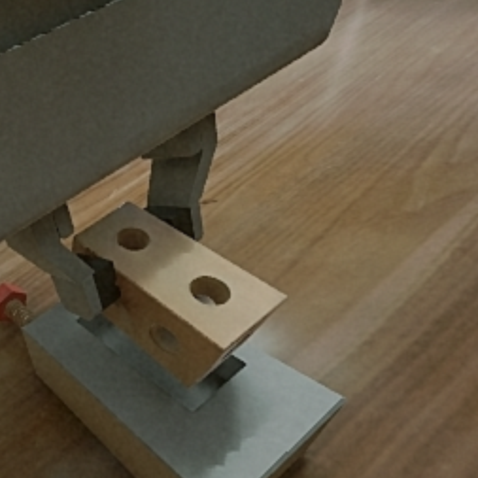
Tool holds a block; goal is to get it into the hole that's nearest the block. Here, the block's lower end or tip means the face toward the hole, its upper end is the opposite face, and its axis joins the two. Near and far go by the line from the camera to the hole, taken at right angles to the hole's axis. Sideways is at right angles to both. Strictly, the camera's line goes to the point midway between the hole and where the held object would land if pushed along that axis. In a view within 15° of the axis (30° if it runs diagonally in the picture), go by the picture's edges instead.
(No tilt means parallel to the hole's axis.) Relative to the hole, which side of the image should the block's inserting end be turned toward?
Right

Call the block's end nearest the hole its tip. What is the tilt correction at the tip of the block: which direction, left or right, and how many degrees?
Right, 11°

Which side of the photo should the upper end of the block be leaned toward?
The left.

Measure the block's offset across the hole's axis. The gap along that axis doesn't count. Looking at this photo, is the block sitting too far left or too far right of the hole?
It's sitting too far left.

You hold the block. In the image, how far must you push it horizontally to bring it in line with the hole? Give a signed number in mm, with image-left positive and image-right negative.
-1.7 mm

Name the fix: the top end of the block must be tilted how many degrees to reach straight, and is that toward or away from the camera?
7 degrees away from the camera

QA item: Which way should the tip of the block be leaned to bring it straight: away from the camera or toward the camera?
The tip should be leaned 7° toward the camera.
